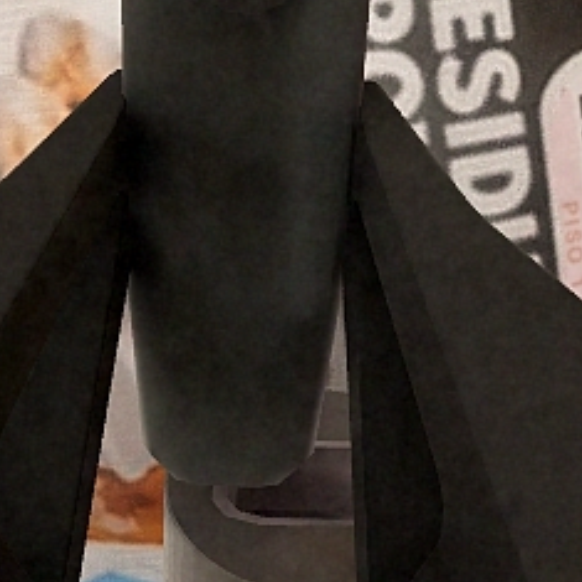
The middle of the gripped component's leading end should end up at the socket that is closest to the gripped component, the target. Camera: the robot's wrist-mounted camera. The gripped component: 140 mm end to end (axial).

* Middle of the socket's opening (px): [309, 481]
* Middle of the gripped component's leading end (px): [227, 462]
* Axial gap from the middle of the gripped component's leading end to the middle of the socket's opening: 8.8 mm
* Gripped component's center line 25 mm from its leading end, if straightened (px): [236, 358]
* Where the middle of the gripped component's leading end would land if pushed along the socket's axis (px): [225, 493]
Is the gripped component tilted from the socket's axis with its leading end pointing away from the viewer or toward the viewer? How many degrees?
0°
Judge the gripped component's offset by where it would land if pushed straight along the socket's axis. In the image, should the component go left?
No
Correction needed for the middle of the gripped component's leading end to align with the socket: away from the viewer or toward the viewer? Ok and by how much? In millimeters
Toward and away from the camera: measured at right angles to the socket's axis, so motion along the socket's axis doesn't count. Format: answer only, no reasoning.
4.5 mm away
